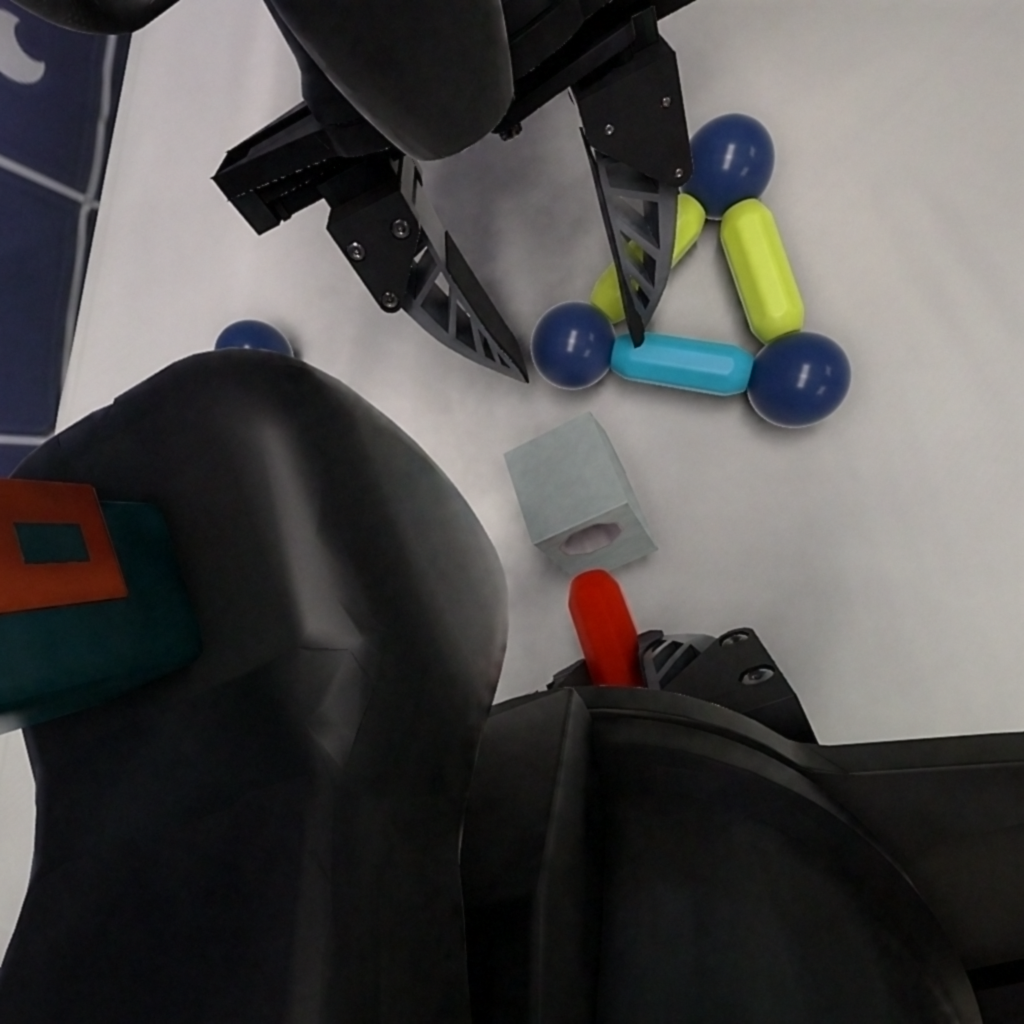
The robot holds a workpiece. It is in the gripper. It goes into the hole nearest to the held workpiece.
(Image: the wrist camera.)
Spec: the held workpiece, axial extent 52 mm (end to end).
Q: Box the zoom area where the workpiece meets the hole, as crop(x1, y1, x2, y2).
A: crop(410, 500, 680, 770)
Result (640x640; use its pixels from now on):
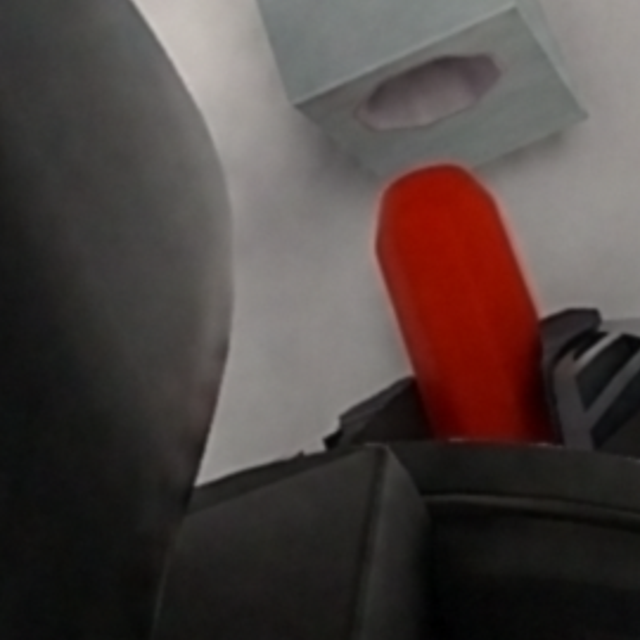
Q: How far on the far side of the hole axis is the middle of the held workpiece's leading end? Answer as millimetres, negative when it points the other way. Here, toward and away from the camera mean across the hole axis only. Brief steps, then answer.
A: Leading end at (423,185), hole at (430,93)
Gap along the axis ≈ 12.3 mm
Pushed straight in, it lands at (395,109)
Its miss has a component of 3.1 px to the far side
Scale that way ≈ 2.69 px/mm
Offset = 3.1 / 2.69 = 1.2 mm
Answer: +1.2
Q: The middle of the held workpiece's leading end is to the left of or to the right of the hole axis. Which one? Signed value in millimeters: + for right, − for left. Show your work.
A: Leading end at (423,185), hole at (430,93)
Gap along the axis ≈ 12.3 mm
Pushed straight in, it lands at (395,109)
Its miss has a component of 38.0 px left
Scale that way ≈ 6.92 px/mm
Offset = 38.0 / 6.92 = 5.5 mm
Answer: -5.5
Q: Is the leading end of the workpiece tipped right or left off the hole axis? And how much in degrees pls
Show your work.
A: Leading end at (423,185)
30 mm back along its center line: (494,388)
If it were straight, that would be at (497,390)
The difference has a component of 1.5 px left
At about 7.67 px/mm, that's 1.5 / 7.67 = 0.2 mm
Its tail end leans asin(0.2 / 30) = 0° that way
Answer: 0 degrees
